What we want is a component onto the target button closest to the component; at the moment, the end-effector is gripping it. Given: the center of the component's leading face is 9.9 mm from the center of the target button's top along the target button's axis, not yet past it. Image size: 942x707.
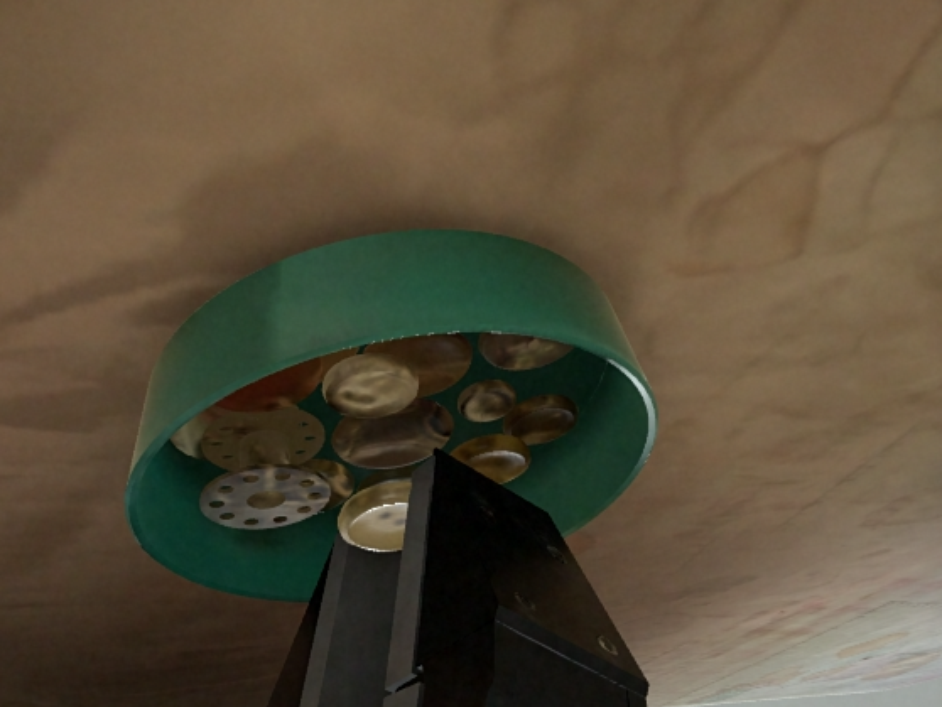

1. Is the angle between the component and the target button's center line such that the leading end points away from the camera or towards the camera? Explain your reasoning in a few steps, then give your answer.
If it were straight, the component would be seen about 65° from end-on
It's seen about 61° from end-on
Its back end leans 65 - 61 = 4° towards the camera, so its leading end points away from the camera
So: Away
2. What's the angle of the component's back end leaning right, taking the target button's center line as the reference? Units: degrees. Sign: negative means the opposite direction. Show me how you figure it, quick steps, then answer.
Leading end at [393, 506]
10 mm back along its center line: [396, 560]
If it were straight, that would be at [401, 561]
The difference has a component of 4.6 px left
At about 5.94 px/mm, that's 4.6 / 5.94 = 0.8 mm
Its back end leans asin(0.8 / 10) = 5° that way, so its leading end points right
So: -5
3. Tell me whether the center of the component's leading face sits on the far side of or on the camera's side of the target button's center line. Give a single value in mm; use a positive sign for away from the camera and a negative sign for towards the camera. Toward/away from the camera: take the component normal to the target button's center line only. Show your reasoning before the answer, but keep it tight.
Leading end at [393, 506], target button at [394, 439]
Gap along the axis ≈ 9.9 mm
Pushed straight on, it lands at [386, 456]
Its miss has a component of 15.0 px away from the camera
Scale that way ≈ 2.73 px/mm
Offset = 15.0 / 2.73 = 5.5 mm
So: +5.5
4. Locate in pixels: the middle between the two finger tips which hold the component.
[441, 534]
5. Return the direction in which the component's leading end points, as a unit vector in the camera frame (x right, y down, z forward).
[-0.09, -0.68, 0.73]
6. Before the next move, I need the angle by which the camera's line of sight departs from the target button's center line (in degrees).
60 degrees
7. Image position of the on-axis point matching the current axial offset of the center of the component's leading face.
[402, 490]
